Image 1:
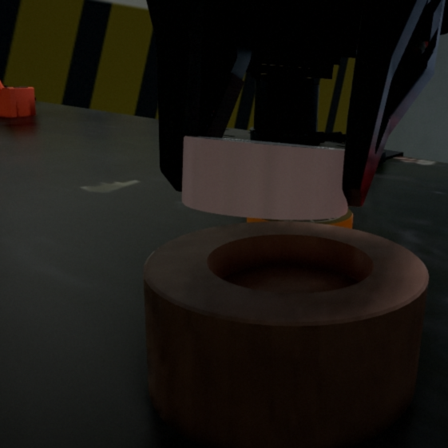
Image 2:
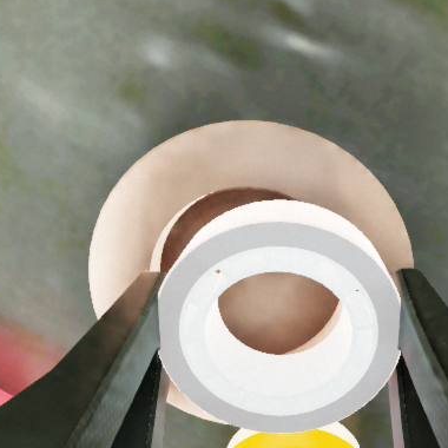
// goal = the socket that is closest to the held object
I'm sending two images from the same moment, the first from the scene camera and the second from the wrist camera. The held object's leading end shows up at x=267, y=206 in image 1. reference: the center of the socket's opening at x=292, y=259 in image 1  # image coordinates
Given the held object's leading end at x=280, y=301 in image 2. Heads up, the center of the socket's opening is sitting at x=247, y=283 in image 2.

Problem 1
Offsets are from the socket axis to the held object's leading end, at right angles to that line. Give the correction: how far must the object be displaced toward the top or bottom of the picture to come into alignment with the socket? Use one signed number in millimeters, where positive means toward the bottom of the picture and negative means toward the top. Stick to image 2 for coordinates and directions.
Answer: -0.7 mm
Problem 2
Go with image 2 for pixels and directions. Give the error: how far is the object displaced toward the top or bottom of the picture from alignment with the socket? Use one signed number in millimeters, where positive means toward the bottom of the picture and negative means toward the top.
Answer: +0.7 mm
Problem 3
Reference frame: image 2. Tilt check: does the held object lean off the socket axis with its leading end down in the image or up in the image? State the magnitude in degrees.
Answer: 7.5 degrees up
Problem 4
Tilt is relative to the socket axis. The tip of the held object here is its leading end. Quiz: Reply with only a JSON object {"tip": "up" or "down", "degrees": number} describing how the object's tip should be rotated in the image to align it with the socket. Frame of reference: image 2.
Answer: {"tip": "down", "degrees": 7.5}
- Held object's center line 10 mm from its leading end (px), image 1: x=269, y=170
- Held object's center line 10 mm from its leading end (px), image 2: x=279, y=321
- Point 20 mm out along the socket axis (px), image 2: x=239, y=304
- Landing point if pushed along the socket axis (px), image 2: x=281, y=286
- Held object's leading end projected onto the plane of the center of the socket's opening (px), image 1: x=265, y=256
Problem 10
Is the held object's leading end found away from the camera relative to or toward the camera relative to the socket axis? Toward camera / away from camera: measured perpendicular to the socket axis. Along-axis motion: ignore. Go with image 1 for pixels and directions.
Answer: Away
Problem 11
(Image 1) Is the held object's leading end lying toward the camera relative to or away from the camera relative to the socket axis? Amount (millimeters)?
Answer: 2.4 mm away
